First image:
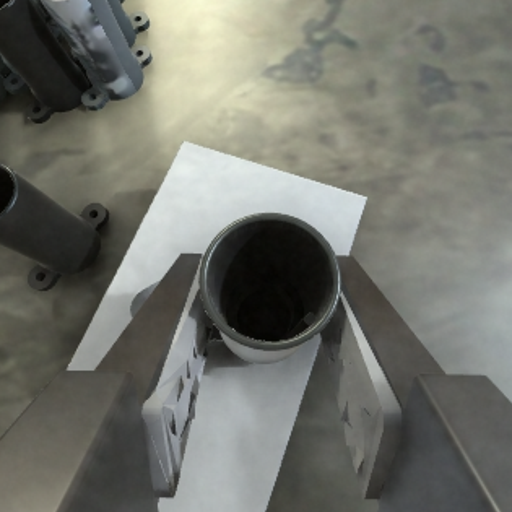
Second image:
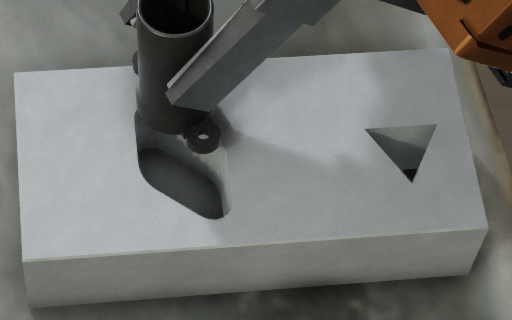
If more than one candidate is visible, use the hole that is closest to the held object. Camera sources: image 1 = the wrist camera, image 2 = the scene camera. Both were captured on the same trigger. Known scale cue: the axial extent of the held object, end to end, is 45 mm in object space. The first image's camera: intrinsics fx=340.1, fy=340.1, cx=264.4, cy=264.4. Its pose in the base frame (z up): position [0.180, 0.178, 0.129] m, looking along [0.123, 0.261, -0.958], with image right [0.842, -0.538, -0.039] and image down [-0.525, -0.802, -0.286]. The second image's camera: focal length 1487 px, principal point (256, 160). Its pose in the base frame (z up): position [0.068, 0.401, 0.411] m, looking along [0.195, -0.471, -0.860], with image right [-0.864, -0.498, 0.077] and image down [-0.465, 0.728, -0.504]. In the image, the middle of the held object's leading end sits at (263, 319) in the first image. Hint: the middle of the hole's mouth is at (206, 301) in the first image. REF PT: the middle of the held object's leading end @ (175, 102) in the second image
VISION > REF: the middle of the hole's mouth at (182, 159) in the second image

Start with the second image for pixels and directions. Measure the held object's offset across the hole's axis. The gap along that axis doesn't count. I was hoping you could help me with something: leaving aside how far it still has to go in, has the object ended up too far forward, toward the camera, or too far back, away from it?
back
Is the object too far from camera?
Yes
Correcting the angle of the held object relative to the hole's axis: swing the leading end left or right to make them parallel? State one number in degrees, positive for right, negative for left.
-2
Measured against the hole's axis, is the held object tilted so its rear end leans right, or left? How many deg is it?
left, 2°
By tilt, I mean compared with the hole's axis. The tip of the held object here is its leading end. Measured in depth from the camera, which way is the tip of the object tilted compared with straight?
Toward the camera
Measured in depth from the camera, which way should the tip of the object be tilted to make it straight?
Away from the camera
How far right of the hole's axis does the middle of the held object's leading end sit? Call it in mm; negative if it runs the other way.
-3.0
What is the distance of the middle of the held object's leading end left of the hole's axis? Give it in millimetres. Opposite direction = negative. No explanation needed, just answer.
3.0
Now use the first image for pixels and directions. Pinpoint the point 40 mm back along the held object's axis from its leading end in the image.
(269, 284)
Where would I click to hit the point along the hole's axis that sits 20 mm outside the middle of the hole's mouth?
(189, 285)
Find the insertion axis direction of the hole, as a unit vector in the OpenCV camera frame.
[0.04, 0.29, 0.96]
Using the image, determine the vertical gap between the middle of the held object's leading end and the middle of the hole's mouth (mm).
3.8 mm
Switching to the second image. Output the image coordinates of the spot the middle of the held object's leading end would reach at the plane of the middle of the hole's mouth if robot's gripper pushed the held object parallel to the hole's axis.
(175, 108)
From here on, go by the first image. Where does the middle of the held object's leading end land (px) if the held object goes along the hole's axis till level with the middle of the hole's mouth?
(264, 321)
